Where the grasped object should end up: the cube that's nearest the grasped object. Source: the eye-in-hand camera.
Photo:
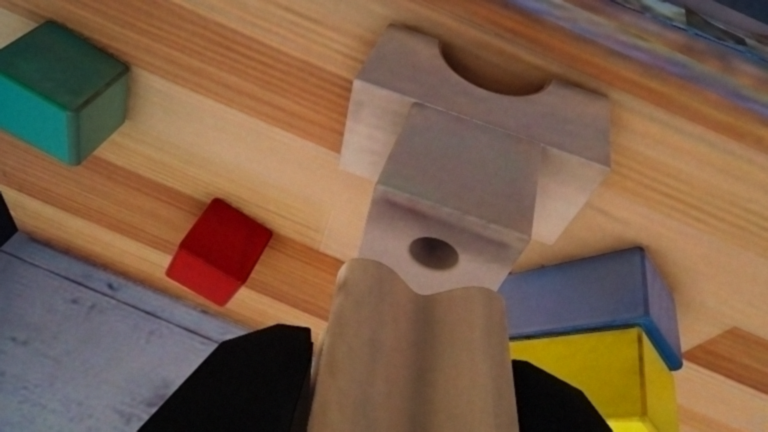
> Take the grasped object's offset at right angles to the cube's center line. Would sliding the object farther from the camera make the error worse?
No
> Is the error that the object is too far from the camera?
No
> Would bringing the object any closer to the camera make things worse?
Yes
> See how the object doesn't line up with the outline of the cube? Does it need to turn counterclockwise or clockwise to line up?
counterclockwise
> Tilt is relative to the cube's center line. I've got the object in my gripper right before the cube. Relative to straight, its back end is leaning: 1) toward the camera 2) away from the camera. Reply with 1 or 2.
1
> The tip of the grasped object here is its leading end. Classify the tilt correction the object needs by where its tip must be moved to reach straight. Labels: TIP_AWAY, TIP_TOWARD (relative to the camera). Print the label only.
TIP_TOWARD
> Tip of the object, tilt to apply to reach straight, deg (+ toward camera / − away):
6°
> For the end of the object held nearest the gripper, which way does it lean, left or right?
right
